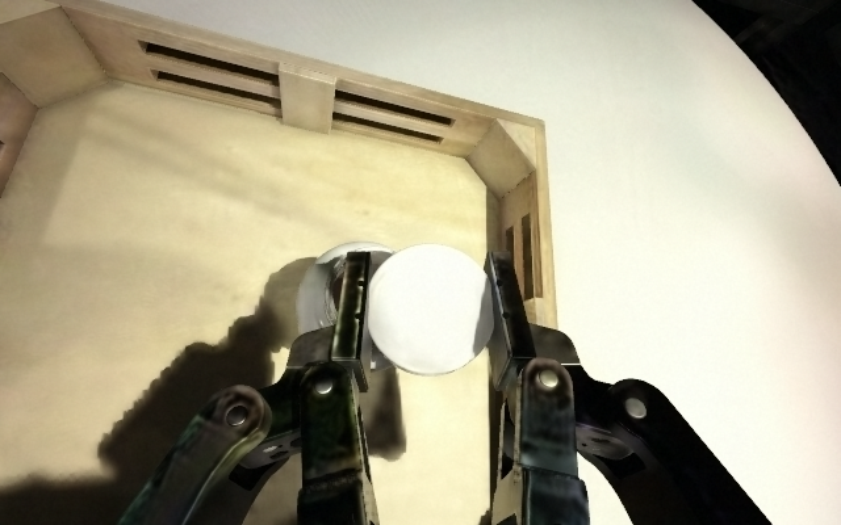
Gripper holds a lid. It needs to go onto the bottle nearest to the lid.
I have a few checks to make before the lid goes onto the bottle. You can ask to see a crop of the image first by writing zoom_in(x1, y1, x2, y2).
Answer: zoom_in(250, 200, 530, 480)
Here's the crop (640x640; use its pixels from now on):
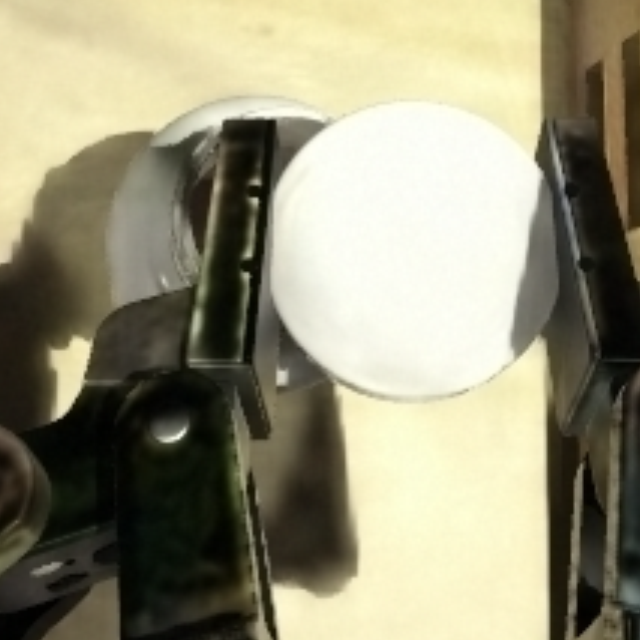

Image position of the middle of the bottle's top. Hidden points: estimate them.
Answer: [293, 211]

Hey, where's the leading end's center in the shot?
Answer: [410, 256]

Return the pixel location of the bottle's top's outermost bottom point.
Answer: [289, 325]

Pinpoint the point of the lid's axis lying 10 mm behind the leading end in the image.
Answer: [413, 242]

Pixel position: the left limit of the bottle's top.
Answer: [177, 204]

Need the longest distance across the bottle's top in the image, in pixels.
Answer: 224

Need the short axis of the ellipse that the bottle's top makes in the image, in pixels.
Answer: 215

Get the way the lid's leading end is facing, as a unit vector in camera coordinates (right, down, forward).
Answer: [-0.02, 0.32, 0.95]

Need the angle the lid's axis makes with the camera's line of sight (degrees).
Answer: 11

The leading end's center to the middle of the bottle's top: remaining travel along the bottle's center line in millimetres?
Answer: 14 mm

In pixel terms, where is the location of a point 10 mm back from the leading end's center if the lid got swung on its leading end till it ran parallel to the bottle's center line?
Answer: [434, 245]

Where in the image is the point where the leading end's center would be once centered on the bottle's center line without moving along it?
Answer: [312, 191]

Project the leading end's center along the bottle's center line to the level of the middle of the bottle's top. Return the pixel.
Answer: [382, 269]

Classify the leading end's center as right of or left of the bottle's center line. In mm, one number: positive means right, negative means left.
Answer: 14

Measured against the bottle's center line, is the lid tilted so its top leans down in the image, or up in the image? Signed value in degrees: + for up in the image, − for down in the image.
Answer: 2

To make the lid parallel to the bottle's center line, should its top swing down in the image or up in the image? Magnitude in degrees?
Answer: 2° down

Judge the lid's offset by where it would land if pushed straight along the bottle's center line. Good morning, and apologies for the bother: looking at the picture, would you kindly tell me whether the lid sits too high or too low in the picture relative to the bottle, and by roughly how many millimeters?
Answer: Too low, by 8 mm

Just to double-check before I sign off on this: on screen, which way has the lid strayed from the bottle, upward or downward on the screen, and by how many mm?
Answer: Downward, 8 mm

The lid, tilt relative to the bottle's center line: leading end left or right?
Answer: Right

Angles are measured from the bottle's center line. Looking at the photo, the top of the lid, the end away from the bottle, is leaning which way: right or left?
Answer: left

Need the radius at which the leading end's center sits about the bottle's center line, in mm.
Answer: 17
